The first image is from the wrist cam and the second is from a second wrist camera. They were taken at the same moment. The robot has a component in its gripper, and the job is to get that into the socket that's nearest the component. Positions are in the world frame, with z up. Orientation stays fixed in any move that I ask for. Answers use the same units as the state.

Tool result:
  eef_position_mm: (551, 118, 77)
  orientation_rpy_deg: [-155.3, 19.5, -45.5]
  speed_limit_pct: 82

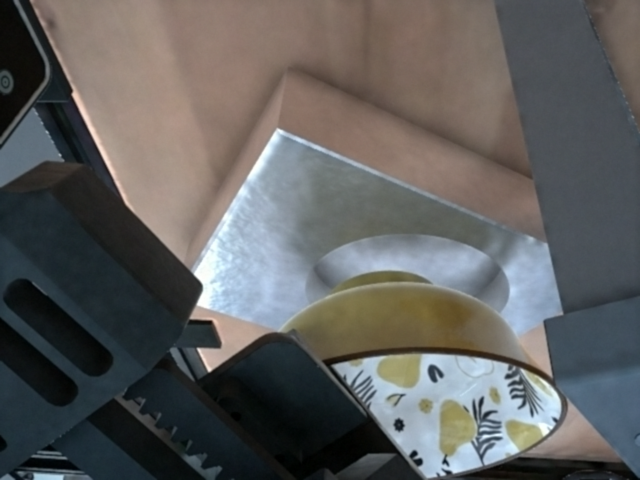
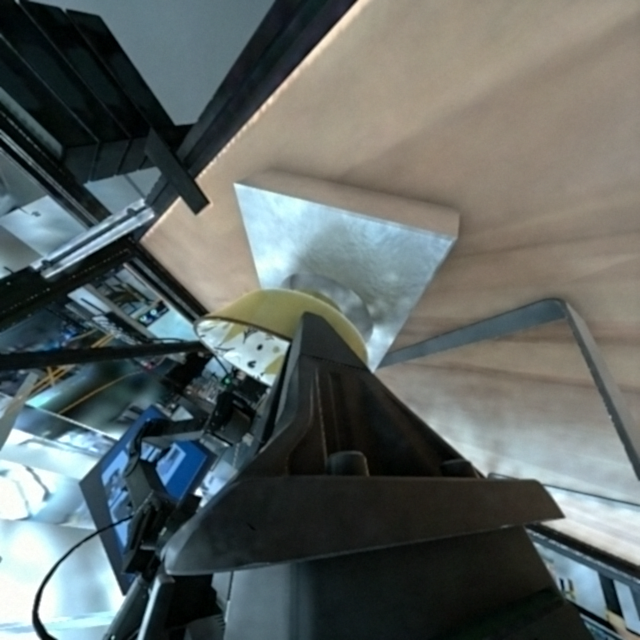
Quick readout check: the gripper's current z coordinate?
77
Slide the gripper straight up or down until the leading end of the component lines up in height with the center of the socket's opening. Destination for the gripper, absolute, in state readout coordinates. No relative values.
(551, 118, 73)
